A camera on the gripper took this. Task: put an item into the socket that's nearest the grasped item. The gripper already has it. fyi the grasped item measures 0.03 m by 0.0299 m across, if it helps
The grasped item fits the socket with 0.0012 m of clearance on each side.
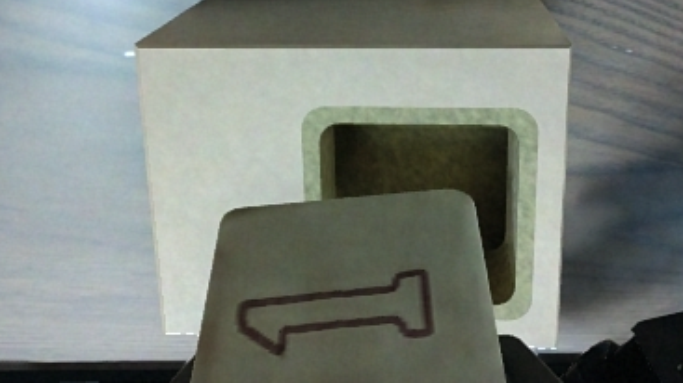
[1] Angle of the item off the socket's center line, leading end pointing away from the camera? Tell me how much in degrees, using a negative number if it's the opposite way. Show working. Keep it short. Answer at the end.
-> Leading end at (358, 279)
10 mm back along its center line: (358, 350)
If it were straight, that would be at (349, 327)
The difference has a component of 26.3 px further from the camera
At about 7.59 px/mm, that's 26.3 / 7.59 = 3.5 mm
Its back end leans asin(3.5 / 10) = 20° that way, so its leading end points nearer to the camera
Answer: -20

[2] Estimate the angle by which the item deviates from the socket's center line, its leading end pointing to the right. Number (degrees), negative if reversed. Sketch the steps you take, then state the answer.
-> Leading end at (358, 279)
10 mm back along its center line: (358, 350)
If it were straight, that would be at (349, 327)
The difference has a component of 10.8 px to the right
At about 8.76 px/mm, that's 10.8 / 8.76 = 1.2 mm
Its back end leans asin(1.2 / 10) = 7° that way, so its leading end points to the left
Answer: -7

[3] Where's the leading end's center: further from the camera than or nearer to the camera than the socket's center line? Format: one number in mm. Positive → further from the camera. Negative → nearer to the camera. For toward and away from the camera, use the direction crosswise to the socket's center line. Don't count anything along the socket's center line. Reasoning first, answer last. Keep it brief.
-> Leading end at (358, 279), socket at (418, 216)
Gap along the axis ≈ 30.2 mm
Pushed straight in, it lands at (375, 179)
Its miss has a component of 32.2 px nearer to the camera
Scale that way ≈ 5.56 px/mm
Offset = 32.2 / 5.56 = 5.8 mm
Answer: -5.8

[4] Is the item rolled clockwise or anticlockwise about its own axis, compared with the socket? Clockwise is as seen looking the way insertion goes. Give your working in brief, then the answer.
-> Across its leading end, its midline runs from (241, 288) to (477, 269)
Matched to the socket, that would run from (239, 282) to (477, 275)
So it's rolled about 5° anticlockwise
Answer: Anticlockwise

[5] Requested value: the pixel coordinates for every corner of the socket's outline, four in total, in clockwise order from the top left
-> (318, 123), (520, 125), (514, 306), (325, 299)

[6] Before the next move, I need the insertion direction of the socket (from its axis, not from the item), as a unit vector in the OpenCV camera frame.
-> [0.09, -0.25, 0.96]

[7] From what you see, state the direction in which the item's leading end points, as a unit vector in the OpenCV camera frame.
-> [-0.01, -0.58, 0.81]

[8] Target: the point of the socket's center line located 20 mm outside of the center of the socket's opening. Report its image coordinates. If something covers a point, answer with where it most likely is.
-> (415, 282)

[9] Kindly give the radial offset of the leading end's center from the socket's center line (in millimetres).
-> 9.6 mm
